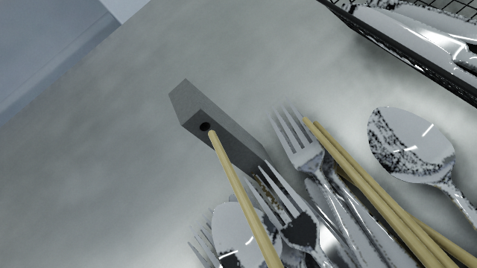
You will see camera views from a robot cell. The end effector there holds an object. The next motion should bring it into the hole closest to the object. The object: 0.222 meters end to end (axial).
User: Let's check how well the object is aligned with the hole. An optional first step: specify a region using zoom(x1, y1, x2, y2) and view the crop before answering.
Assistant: zoom(150, 90, 250, 190)
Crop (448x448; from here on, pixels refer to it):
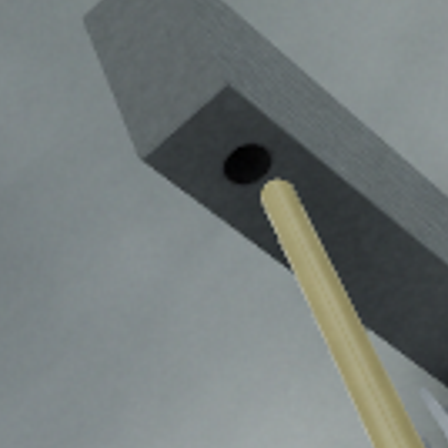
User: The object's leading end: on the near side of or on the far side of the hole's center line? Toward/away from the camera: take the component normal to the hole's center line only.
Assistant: near side
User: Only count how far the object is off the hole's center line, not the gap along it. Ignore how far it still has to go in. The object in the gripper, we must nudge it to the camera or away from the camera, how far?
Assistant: Away from the camera, 5.6 mm.
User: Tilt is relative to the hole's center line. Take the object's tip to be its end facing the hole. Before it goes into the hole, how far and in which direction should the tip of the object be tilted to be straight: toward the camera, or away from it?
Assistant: 6° away from the camera
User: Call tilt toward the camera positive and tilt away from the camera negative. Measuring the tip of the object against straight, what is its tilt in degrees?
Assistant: +6°
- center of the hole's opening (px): (247, 164)
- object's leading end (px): (273, 187)
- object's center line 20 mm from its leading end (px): (332, 308)
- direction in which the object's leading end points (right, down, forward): [-0.37, -0.68, 0.64]
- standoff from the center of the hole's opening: 12.2 mm
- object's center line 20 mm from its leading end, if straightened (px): (326, 296)
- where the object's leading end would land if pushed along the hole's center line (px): (244, 127)
